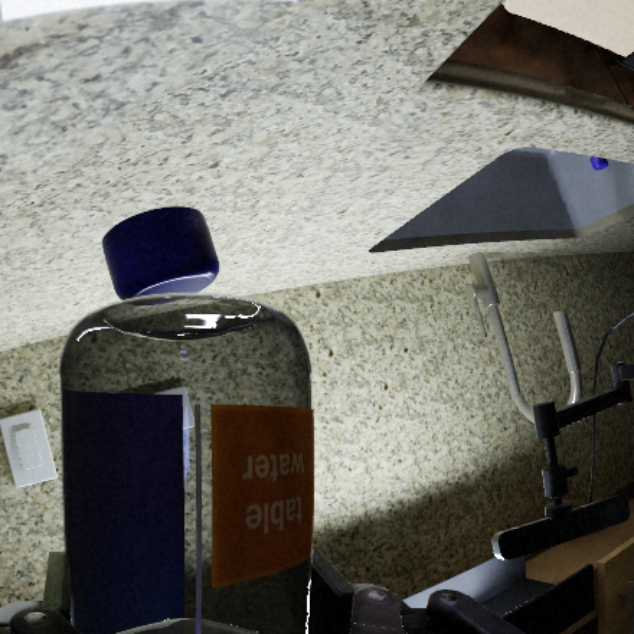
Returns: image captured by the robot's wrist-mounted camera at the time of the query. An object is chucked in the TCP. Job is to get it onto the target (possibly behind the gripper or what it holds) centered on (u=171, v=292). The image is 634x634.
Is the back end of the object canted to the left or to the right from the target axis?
left
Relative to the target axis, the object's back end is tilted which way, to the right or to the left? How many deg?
13.7° left
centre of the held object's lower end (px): [184, 314]
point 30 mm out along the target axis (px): [200, 394]
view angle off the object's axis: 77.8°
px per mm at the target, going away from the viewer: 0.9
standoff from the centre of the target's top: 7 mm
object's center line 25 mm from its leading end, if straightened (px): [208, 400]
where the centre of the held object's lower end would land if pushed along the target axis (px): [177, 290]
